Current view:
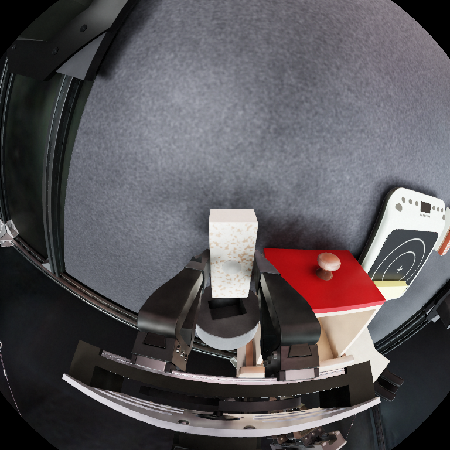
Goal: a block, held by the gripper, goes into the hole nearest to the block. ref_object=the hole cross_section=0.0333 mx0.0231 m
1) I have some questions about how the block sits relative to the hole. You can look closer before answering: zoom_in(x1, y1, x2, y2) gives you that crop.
zoom_in(110, 180, 280, 350)
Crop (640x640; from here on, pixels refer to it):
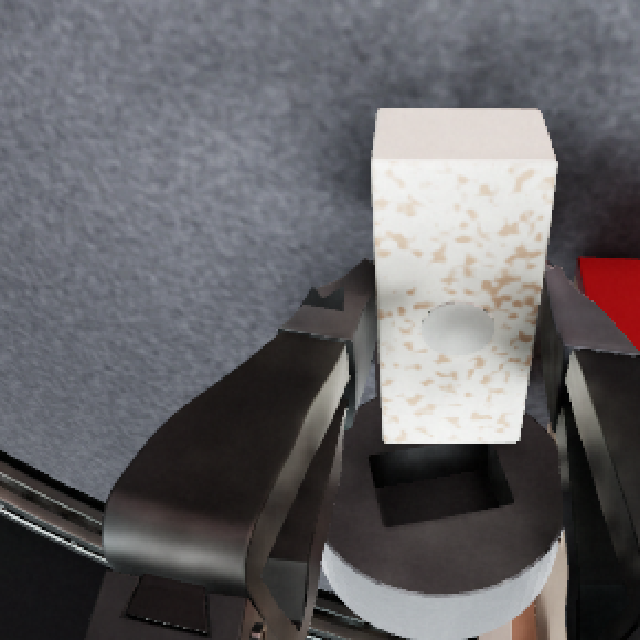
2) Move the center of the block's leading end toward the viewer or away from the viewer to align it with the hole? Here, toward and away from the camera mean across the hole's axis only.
toward
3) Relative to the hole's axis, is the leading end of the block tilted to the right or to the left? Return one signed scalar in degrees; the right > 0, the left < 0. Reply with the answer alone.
0
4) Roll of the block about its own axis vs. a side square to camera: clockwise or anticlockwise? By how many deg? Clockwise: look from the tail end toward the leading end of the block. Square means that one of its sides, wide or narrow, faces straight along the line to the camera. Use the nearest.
anticlockwise, 4°
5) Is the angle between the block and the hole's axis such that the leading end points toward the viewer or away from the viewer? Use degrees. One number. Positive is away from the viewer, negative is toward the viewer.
0
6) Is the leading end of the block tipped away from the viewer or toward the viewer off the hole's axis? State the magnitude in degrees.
0°
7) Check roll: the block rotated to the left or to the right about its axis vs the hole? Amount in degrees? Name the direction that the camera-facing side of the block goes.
left, 12°
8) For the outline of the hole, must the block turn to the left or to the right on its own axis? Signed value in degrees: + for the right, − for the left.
12
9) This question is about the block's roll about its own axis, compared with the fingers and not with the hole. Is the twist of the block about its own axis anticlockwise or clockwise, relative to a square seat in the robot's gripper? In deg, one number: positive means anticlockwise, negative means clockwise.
5
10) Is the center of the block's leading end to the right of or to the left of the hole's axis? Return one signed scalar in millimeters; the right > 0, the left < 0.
1.7
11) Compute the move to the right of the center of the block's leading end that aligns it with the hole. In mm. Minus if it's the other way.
-1.7
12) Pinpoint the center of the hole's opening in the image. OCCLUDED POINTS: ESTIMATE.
(439, 479)
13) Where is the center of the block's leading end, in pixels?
(450, 411)
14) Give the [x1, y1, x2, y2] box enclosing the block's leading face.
[383, 379, 519, 444]
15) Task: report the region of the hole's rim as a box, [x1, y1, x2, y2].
[367, 434, 515, 528]
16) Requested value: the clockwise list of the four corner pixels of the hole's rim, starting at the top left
(367, 455), (490, 434), (515, 503), (383, 528)
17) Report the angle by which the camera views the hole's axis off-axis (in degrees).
34°
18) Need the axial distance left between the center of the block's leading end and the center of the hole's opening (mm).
24.8 mm
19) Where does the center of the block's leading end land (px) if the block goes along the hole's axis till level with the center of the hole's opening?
(446, 471)
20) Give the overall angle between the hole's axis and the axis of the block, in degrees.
0°
